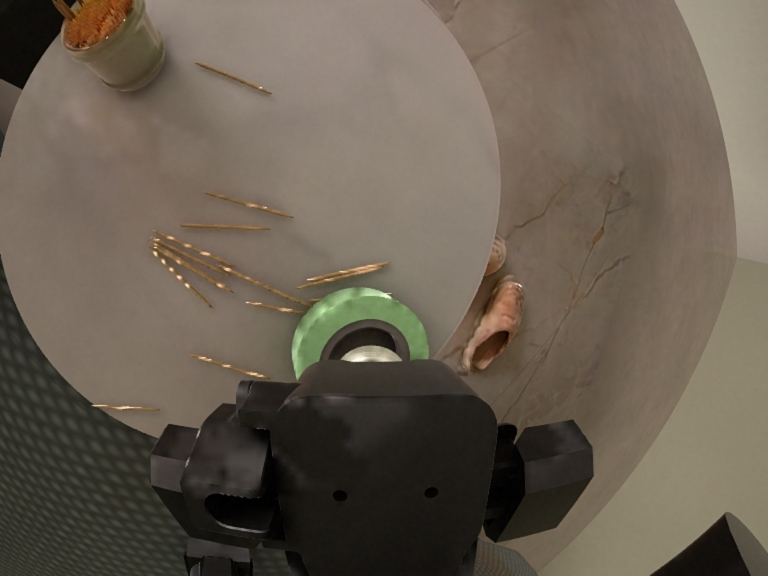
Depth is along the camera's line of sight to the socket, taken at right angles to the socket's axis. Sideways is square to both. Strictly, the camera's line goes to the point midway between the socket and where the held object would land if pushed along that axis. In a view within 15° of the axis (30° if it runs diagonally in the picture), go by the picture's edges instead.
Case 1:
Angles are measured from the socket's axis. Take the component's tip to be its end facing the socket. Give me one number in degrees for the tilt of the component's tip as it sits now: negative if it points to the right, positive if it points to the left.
-15°
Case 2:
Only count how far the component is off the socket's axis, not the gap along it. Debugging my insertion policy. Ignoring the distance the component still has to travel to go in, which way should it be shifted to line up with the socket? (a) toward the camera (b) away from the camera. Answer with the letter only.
a
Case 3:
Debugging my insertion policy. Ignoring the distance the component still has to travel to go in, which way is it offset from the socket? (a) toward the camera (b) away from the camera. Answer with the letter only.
b
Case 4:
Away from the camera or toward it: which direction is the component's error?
Away from the camera.
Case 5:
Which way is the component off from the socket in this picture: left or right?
left
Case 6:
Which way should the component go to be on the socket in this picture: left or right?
right
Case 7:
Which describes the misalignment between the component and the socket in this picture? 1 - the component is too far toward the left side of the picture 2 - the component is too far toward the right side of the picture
1
